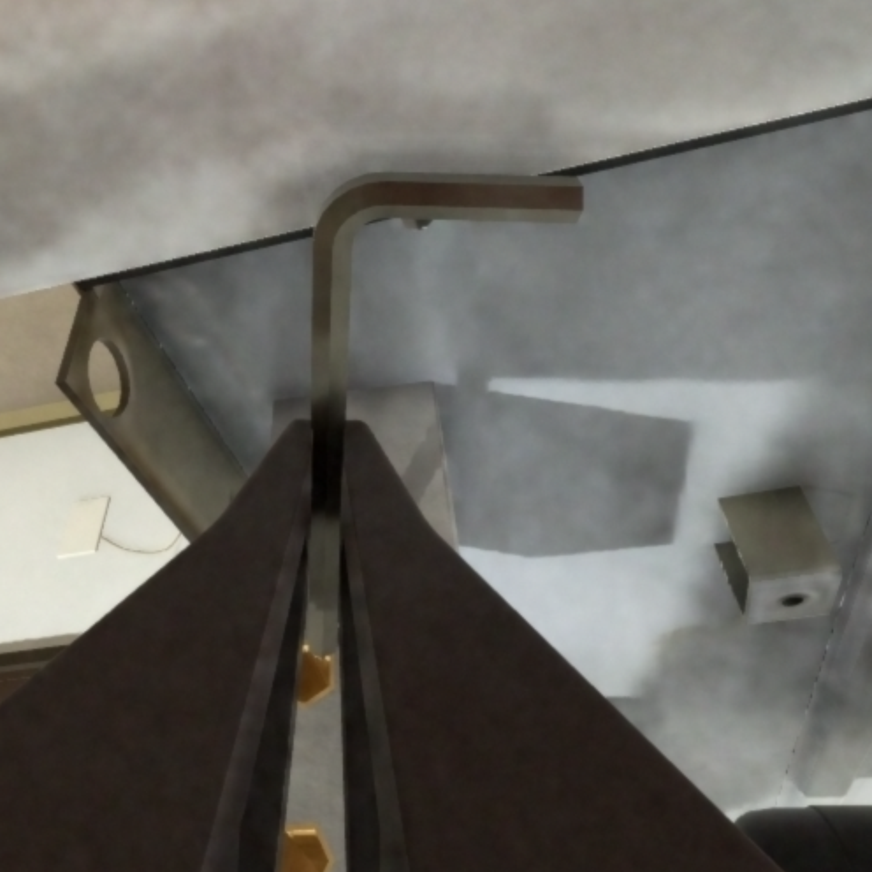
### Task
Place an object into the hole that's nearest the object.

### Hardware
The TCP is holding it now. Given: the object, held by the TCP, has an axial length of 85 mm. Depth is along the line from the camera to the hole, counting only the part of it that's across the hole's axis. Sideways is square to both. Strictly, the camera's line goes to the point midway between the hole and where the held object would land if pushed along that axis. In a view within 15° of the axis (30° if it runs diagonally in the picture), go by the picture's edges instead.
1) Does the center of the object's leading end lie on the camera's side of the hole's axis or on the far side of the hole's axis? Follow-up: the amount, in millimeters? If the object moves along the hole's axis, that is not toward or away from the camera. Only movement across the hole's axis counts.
2 mm to the far side
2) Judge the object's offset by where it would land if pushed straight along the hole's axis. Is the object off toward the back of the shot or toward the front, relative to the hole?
Toward the back
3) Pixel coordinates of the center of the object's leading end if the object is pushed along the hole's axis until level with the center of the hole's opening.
(323, 645)
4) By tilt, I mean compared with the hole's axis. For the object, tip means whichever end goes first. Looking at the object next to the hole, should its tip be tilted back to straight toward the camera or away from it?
Its tip should be tilted back away from the camera.
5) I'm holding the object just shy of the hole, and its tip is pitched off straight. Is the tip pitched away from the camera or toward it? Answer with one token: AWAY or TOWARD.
TOWARD
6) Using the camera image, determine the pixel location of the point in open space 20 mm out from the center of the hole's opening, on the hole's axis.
(276, 618)
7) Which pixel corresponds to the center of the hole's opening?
(304, 673)
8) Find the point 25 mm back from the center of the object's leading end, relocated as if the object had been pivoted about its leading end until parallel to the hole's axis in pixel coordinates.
(289, 570)
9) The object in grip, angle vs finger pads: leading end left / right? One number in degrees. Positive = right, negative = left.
-0.7
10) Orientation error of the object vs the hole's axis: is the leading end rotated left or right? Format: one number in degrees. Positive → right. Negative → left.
-16.3
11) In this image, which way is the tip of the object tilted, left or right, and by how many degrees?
Left, 16.3 degrees
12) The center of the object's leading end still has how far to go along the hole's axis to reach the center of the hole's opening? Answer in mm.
1 mm
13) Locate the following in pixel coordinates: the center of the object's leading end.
(322, 643)
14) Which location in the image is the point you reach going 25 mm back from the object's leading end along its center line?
(327, 538)
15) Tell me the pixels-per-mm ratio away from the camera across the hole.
6.2
